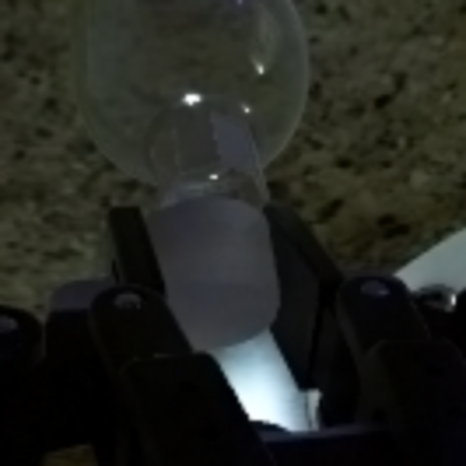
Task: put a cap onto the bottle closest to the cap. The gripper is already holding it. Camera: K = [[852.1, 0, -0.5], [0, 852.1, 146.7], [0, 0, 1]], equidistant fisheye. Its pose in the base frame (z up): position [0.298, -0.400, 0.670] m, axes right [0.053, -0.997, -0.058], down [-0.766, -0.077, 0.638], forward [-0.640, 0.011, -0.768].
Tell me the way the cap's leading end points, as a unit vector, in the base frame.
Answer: [0.15, 0.03, -0.99]

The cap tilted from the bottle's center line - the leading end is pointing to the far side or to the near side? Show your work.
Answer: If it were straight, the cap would be seen about 47° from end-on
It's seen about 55° from end-on
Its rear end leans 55 - 47 = 8° to the far side, so its leading end points to the near side
Answer: near side

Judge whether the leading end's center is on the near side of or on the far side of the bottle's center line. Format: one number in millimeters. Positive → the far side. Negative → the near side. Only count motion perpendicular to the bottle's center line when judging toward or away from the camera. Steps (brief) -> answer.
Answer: Leading end at (201, 239), bottle at (215, 202)
Gap along the axis ≈ 5.6 mm
Pushed straight on, it lands at (198, 219)
Its miss has a component of 13.5 px to the far side
Scale that way ≈ 3.46 px/mm
Offset = 13.5 / 3.46 = 3.9 mm
Answer: 3.9

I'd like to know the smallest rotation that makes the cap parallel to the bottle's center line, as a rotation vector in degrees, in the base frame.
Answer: [-2, 9, 0]

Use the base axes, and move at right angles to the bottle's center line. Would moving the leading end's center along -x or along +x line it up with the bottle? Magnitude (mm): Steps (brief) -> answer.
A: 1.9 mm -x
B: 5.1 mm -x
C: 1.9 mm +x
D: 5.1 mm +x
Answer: Move right ≈ 4.2 mm, along [0.33, -0.94, 0.00]
Move to the far side ≈ -3.9 mm, along [-0.94, -0.33, 0.00]
x: 4.2 × 0.33 + -3.9 × -0.94 = 5.1 mm
Answer: D

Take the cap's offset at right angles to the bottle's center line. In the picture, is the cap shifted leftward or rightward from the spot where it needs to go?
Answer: It's shifted leftward.

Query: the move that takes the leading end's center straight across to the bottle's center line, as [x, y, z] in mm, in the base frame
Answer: [5.1, -2.6, 0.0]

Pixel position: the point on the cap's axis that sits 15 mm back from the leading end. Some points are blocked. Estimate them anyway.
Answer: (209, 302)

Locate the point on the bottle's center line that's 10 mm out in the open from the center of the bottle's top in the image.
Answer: (222, 237)

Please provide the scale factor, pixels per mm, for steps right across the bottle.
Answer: 4.9

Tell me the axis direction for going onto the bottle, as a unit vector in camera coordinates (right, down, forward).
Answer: [0.06, -0.64, 0.77]

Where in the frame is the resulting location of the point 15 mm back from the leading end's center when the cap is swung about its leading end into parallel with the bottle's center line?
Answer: (209, 295)

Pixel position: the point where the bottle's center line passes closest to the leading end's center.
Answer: (219, 222)

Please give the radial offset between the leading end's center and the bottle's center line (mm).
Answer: 5.7 mm
